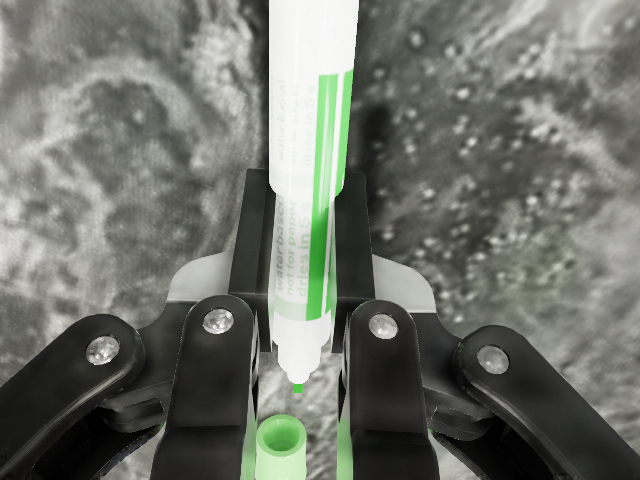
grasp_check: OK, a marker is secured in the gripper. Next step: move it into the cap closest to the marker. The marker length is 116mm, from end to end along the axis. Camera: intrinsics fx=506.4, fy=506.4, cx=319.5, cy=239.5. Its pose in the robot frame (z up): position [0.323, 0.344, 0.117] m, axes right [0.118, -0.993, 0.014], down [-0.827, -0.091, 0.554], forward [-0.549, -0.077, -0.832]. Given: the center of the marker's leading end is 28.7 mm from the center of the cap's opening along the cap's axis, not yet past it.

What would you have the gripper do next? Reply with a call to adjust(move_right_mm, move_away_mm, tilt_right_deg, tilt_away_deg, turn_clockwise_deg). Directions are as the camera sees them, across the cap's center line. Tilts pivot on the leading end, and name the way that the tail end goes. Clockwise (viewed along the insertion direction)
adjust(-4.9, 4.9, 0, 0, 0)
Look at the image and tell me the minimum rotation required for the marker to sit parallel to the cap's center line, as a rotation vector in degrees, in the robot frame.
[0, 0, 0]
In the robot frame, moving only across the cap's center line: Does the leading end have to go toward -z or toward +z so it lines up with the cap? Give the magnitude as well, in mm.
-z, 4.8 mm
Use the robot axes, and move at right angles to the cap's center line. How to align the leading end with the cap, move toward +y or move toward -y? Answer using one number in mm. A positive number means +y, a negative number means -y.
4.9
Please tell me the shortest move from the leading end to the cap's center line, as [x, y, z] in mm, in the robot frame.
[-0.4, 4.9, -4.8]
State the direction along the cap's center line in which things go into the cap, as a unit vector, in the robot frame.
[-1.00, -0.07, 0.01]
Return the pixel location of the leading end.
[297, 389]
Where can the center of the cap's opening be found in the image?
[281, 434]
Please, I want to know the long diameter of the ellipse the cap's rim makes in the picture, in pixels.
38 px
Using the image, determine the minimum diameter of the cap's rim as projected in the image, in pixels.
32 px
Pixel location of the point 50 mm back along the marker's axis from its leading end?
[303, 254]
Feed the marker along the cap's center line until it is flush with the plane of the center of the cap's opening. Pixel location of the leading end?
[295, 447]
